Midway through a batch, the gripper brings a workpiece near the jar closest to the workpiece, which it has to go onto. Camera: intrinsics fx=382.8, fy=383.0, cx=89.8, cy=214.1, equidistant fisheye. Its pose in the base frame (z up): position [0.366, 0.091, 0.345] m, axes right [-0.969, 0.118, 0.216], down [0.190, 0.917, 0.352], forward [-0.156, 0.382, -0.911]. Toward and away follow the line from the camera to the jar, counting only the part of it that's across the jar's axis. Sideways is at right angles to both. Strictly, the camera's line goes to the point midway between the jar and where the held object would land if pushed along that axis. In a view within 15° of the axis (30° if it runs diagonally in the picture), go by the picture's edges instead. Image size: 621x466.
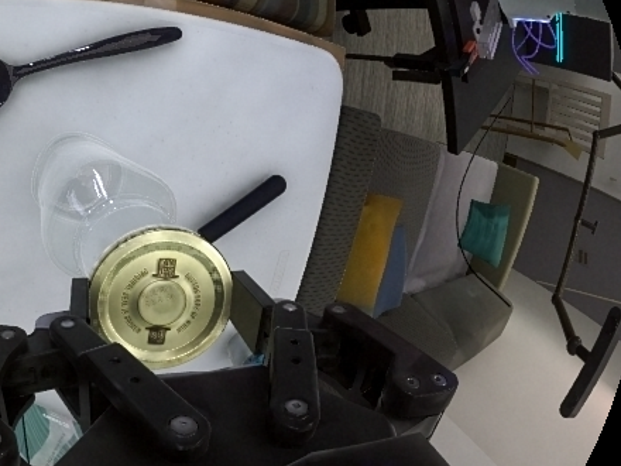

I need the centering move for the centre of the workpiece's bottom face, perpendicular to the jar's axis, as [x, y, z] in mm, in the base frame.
[-1.0, 0.2, 0.0]
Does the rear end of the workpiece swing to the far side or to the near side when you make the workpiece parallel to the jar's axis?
far side
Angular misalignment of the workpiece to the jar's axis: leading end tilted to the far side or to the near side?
far side
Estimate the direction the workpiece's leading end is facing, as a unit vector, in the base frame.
[-0.17, 0.24, -0.96]
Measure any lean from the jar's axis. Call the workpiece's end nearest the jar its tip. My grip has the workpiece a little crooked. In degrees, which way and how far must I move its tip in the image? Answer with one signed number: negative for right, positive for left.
3°
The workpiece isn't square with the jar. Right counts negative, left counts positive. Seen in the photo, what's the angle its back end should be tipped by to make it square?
-3°
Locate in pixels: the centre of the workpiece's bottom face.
(158, 295)
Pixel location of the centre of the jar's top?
(132, 255)
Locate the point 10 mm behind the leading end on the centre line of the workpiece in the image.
(162, 303)
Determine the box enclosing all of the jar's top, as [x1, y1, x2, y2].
[78, 203, 182, 302]
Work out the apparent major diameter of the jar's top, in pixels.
109
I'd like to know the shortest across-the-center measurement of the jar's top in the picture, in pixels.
91
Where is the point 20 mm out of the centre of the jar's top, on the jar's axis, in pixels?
(145, 273)
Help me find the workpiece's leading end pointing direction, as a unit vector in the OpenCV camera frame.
[-0.01, -0.15, 0.99]
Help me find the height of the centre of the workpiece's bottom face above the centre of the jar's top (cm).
4.06
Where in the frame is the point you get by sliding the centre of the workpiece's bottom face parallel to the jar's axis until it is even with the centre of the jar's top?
(130, 255)
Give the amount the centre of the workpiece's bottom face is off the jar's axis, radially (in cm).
0.10
